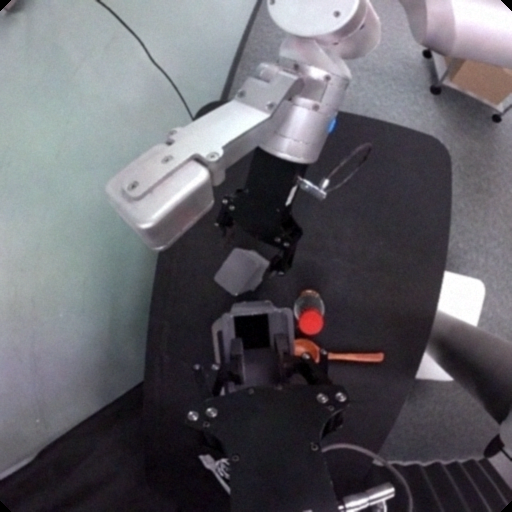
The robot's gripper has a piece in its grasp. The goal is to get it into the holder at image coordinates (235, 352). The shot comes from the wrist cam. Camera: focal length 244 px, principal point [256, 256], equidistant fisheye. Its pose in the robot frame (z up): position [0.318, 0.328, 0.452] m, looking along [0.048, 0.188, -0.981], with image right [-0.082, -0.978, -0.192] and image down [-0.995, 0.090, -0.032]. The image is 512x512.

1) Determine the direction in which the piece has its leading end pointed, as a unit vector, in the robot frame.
[-0.06, 0.27, -0.96]

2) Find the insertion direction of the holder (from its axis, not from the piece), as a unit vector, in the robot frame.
[0.00, 0.00, -1.00]

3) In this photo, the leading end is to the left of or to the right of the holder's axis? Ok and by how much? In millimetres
Right, 24.6 mm

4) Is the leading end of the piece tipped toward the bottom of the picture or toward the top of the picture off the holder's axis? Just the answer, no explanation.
Down

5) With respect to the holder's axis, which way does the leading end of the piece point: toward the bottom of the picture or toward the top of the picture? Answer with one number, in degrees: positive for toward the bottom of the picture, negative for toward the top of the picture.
+5

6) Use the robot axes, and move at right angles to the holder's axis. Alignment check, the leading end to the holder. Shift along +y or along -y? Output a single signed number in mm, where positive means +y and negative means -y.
+28.0

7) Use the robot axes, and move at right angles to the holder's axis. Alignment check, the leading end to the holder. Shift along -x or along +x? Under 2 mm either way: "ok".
-x

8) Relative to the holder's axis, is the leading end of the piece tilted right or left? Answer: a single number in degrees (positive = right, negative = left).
-15

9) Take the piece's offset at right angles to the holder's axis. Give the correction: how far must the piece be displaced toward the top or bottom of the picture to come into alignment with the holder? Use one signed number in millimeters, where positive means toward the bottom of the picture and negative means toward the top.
+41.3 mm

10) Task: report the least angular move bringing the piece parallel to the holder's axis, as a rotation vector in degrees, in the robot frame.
[-15, -4, 0]

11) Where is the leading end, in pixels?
[251, 325]

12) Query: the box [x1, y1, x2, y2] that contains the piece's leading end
[231, 300, 271, 350]

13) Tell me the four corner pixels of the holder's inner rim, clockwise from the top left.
[216, 330], [250, 329], [254, 374], [221, 372]

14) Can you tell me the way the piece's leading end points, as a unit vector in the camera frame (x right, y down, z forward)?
[-0.07, 0.11, 0.99]

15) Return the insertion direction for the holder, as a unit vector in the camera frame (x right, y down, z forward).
[0.19, 0.03, 0.98]

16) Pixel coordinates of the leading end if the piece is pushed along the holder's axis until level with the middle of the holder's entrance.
[253, 323]
